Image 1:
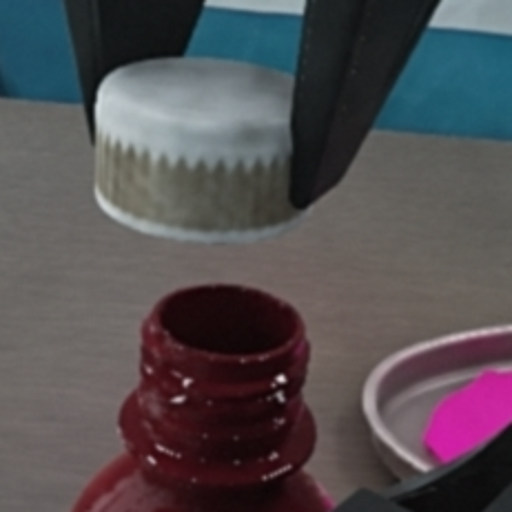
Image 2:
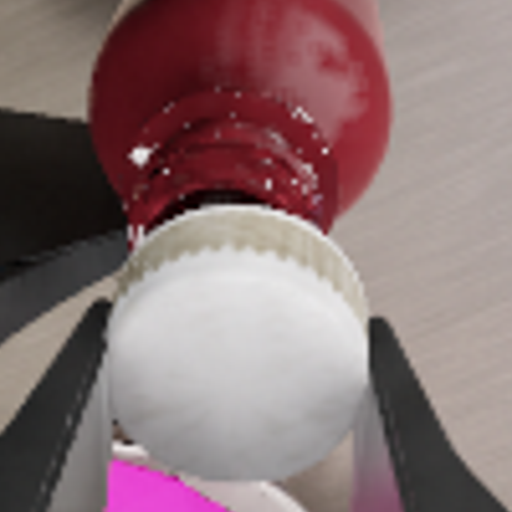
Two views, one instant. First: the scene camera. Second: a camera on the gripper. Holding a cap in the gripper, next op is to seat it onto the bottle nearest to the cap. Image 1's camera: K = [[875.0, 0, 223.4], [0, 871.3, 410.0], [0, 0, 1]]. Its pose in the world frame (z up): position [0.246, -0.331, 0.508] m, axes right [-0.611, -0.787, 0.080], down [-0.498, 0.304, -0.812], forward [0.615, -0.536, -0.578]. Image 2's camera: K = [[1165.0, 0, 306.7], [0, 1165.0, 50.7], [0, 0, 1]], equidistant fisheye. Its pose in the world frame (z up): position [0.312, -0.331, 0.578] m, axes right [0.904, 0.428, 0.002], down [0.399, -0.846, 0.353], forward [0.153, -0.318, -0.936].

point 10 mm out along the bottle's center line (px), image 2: (216, 297)
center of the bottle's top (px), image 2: (221, 257)

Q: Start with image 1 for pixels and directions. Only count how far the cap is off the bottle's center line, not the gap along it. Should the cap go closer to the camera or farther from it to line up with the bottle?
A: Farther

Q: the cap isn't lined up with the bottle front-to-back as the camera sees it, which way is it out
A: forward, toward the camera

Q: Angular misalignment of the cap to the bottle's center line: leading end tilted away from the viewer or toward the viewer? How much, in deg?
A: away, 1°
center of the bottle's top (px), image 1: (228, 318)
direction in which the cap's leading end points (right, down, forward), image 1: [-0.07, 0.80, 0.60]
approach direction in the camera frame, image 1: [-0.08, 0.81, 0.58]
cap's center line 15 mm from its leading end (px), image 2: (232, 388)
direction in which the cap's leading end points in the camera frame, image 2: [0.00, -0.33, 0.94]

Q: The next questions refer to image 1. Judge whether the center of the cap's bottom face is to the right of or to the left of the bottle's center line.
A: left

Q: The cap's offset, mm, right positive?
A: -5.0 mm
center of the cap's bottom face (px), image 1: (204, 196)
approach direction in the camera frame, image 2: [0.00, -0.35, 0.94]
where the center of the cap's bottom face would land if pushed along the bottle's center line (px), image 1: (195, 322)
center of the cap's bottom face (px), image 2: (239, 315)
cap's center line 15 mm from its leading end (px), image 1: (211, 88)
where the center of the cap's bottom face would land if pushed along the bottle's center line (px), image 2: (247, 232)
